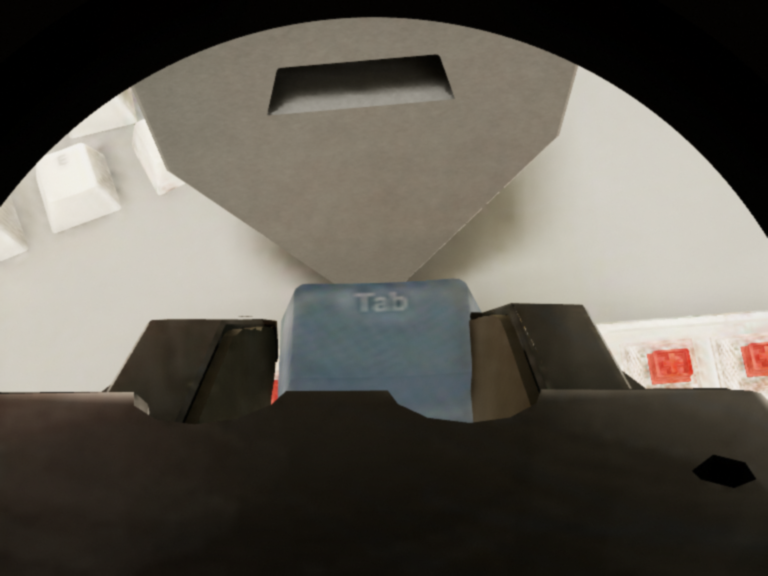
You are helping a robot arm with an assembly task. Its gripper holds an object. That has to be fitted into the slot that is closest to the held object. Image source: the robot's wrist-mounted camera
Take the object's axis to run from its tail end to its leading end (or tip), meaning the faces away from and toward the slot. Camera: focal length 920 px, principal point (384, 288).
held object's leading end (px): (380, 294)
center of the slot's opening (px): (359, 85)
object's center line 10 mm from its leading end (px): (383, 358)
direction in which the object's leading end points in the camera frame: [-0.03, -0.82, 0.57]
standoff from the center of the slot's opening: 36.5 mm
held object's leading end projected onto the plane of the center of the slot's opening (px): (358, 76)
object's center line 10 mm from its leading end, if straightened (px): (388, 364)

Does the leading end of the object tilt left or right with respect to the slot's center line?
right

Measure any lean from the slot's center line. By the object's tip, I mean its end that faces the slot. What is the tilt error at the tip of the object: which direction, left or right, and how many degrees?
Right, 3°

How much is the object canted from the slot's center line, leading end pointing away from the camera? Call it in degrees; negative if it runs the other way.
10

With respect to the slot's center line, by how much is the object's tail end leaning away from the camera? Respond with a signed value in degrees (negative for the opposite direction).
-10

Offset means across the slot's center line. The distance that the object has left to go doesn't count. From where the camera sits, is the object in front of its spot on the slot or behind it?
in front

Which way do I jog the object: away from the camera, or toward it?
away
